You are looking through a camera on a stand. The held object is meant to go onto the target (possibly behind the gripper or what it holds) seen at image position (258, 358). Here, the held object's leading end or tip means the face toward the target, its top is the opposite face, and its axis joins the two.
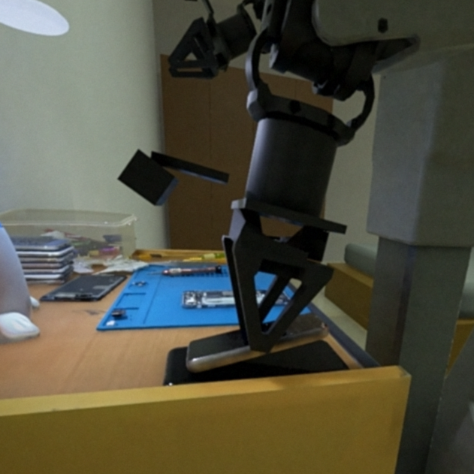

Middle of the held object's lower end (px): (259, 345)
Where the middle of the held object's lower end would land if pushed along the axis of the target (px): (259, 360)
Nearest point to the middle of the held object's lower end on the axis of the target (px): (258, 343)

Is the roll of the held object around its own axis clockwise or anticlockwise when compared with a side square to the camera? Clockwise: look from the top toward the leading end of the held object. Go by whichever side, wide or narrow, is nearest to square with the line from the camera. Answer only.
Anticlockwise

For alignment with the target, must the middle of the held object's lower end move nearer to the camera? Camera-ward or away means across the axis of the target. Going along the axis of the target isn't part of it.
No

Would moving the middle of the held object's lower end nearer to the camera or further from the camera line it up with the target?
Further
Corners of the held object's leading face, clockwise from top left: (191, 353), (315, 321), (331, 338), (190, 375)
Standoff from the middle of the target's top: 12.9 mm

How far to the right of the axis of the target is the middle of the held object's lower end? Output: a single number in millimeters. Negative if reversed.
+0.9

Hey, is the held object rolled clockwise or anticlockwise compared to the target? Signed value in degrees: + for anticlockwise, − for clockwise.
-1

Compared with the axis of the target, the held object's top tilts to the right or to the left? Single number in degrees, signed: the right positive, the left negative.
-13

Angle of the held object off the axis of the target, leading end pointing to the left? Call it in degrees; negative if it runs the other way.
-13
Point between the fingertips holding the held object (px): (253, 340)
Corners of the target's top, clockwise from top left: (168, 346), (324, 337), (353, 370), (162, 387)
